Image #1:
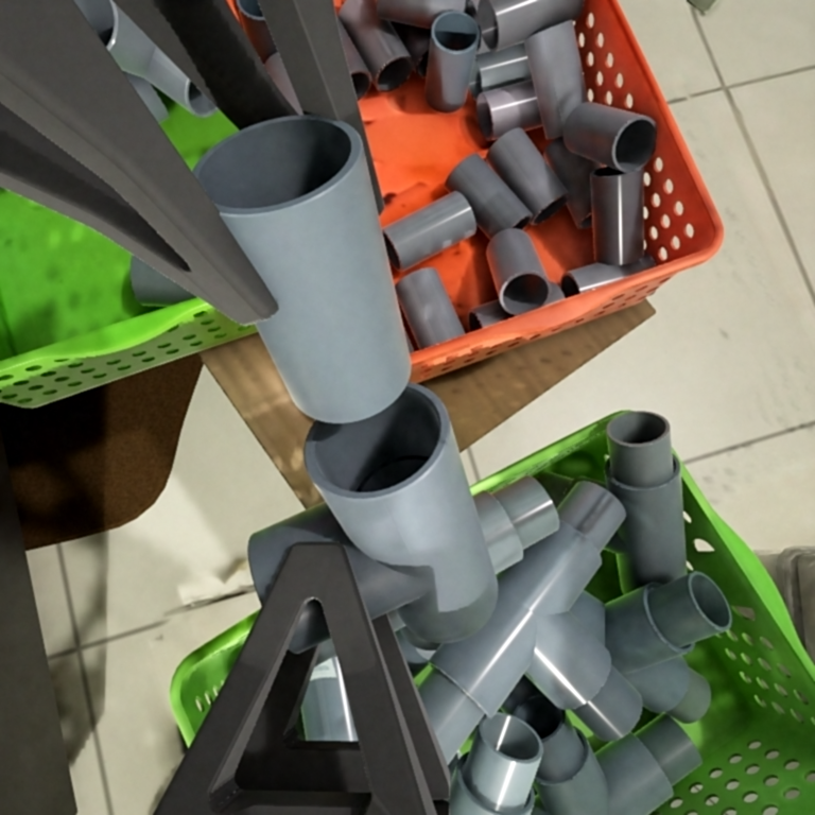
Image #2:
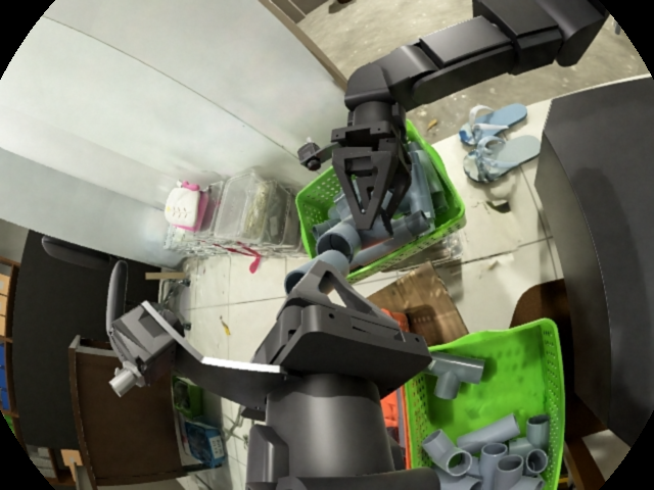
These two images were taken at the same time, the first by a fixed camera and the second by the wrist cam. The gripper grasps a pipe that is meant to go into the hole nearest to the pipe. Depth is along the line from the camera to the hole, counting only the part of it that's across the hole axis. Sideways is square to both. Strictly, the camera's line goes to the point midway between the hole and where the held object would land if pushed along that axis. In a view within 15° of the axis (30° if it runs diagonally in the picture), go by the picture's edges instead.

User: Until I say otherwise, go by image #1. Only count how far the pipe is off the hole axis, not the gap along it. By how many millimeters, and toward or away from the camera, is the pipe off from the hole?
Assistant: 11 mm away from the camera.
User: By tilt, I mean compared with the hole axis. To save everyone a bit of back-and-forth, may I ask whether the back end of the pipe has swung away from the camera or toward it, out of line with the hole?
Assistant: Toward
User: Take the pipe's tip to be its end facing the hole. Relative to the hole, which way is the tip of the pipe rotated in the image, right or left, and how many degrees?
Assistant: Left, 3 degrees
